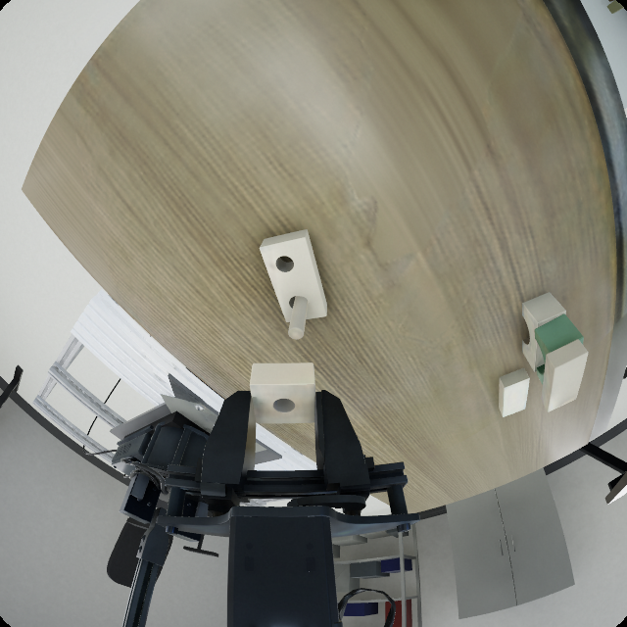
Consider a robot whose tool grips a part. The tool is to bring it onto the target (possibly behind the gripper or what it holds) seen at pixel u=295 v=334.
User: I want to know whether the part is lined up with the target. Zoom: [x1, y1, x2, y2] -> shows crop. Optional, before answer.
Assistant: [220, 290, 360, 430]
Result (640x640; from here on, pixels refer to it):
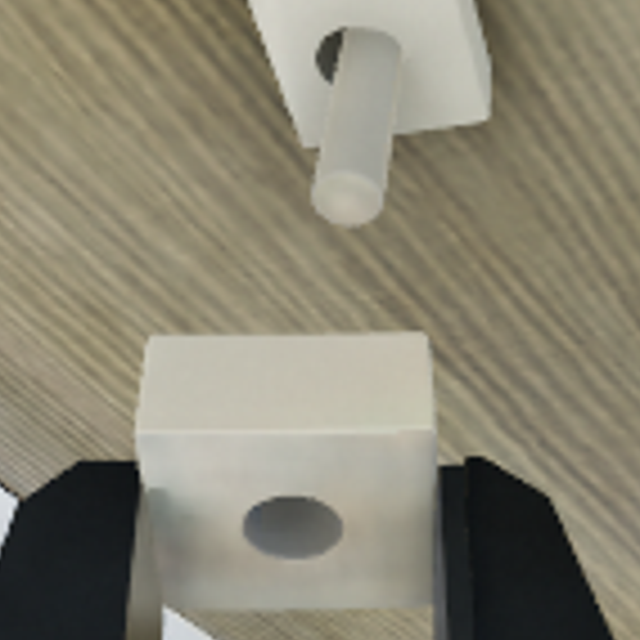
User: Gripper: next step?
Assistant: Tilt the part's tail end 6° to the left and 5° further from the camera, pivoting on its leading end. Shift the part 1.9 mm to the right and 5.9 mm nearer to the camera. Then slide it straight on.
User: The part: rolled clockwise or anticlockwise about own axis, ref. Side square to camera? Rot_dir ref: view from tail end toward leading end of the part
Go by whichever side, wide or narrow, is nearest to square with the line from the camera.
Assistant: anticlockwise
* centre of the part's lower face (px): [293, 427]
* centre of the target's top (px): [347, 202]
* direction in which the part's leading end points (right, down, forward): [-0.06, -0.53, 0.85]
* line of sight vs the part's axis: 45°
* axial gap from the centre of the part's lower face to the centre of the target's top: 33.3 mm
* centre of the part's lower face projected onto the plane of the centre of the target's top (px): [326, 233]
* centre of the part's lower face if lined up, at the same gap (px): [316, 396]
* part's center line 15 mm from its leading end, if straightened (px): [275, 534]
